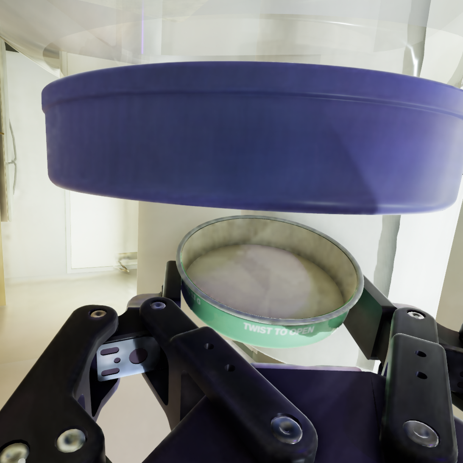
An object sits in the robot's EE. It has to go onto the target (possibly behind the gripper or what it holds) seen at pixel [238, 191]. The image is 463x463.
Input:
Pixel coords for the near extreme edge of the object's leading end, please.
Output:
(263, 319)
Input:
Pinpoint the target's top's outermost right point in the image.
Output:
(428, 203)
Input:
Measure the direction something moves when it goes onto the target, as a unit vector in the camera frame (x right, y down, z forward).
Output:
[0.05, -0.97, -0.22]
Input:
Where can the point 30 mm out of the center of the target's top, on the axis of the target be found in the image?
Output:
(231, 279)
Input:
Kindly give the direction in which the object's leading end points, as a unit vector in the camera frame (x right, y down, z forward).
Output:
[0.04, -0.84, -0.54]
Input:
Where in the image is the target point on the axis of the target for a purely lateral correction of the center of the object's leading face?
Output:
(231, 271)
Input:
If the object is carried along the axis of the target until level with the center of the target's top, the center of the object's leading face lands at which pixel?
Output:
(273, 189)
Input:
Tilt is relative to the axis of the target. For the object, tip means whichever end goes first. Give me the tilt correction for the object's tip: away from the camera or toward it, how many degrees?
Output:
Away from the camera, 19.8°
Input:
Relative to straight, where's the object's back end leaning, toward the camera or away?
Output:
It's leaning away from the camera.
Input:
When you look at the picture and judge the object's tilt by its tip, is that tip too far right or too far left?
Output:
The tip is too far right.
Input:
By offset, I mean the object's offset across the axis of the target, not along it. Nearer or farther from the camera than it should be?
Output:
farther
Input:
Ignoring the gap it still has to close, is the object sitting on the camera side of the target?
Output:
No
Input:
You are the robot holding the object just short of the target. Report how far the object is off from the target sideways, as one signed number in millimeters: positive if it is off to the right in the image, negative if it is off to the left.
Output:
+12.3 mm
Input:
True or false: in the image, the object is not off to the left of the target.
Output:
True
